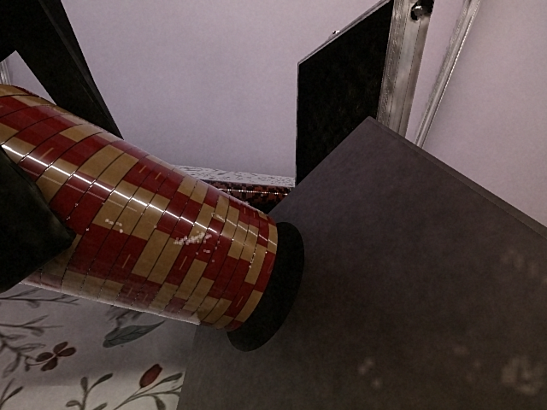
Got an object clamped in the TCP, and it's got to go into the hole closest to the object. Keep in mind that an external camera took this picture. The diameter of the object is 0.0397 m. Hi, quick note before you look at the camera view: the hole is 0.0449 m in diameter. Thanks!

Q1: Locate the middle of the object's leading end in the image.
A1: (244, 266)
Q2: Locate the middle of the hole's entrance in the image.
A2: (259, 277)
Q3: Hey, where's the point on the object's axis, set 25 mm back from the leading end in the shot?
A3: (172, 239)
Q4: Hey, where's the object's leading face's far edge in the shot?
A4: (227, 259)
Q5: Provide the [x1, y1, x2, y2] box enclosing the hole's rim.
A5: [225, 221, 304, 351]
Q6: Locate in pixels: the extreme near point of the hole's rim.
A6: (297, 294)
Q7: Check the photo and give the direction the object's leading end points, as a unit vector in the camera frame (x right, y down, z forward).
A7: [0.81, 0.44, 0.39]
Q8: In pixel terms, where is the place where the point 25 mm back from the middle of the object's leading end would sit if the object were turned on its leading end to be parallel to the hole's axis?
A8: (175, 235)
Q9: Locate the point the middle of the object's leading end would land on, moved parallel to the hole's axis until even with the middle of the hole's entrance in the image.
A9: (260, 274)
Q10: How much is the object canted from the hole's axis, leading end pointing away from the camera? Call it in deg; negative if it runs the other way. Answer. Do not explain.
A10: -2
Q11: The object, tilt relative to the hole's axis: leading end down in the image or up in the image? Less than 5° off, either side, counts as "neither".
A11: neither
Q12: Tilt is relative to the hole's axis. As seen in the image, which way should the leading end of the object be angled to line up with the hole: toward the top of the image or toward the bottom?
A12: bottom
